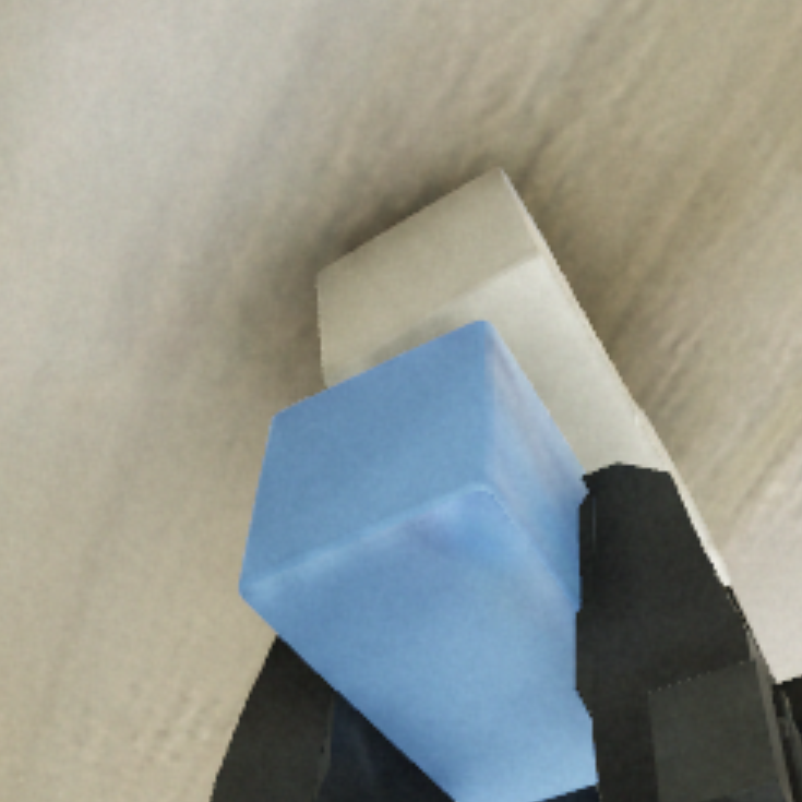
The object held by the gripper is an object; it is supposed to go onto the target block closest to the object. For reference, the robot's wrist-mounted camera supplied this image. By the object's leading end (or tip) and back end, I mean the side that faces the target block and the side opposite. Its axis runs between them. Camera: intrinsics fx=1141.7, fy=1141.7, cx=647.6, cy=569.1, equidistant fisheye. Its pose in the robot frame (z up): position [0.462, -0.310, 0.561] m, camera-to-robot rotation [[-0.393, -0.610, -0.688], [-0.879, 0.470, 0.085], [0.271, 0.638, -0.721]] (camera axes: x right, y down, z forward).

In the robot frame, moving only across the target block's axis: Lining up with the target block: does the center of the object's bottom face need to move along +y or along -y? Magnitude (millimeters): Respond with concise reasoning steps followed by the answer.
Move right ≈ 7.7 mm, along [-0.25, -0.97, 0.00]
Move farther from the camera ≈ -0.2 mm, along [-0.97, 0.25, 0.00]
y: 7.7 × -0.97 + -0.2 × 0.25 = -7.5 mm
Answer: -y, 7.5 mm
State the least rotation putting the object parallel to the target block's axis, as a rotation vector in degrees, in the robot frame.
[11, 0, 0]
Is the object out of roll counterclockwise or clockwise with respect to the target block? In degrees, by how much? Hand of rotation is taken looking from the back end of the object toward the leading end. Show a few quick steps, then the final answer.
Across its leading end, its midline runs from x=403, y=574 to x=604, y=494
Matched to the target block, that would run from x=403, y=574 to x=603, y=494
So it's rolled about 0°
Answer: 0°
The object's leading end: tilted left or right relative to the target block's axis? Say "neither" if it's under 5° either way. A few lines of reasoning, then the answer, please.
Leading end at x=500, y=535
20 mm back along its center line: x=504, y=659
If it were straight, that would be at x=531, y=645
The difference has a component of 30.9 px left
At about 8.85 px/mm, that's 30.9 / 8.85 = 3.5 mm
Its back end leans asin(3.5 / 20) = 10° that way, so its leading end points right
Answer: right
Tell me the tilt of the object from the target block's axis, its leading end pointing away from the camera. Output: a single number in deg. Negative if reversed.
-3
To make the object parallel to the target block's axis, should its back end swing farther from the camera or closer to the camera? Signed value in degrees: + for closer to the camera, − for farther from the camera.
3
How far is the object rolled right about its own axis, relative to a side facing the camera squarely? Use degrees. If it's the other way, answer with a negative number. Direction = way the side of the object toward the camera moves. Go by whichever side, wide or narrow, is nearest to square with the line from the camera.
-27
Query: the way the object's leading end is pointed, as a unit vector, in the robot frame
[0.01, -0.18, -0.98]
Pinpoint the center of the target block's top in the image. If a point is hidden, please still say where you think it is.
x=551, y=495
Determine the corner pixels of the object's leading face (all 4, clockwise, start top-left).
x=267, y=412, x=487, y=309, x=692, y=635, x=512, y=699
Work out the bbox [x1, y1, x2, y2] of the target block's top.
[319, 251, 735, 679]
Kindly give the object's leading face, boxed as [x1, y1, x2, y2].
[267, 309, 692, 699]
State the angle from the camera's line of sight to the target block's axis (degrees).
39°
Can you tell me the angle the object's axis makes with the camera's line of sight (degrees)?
44°
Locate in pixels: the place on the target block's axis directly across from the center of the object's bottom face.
x=558, y=516
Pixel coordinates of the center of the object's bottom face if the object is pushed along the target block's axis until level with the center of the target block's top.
x=494, y=514
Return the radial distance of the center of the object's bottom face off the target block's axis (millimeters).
7.7 mm
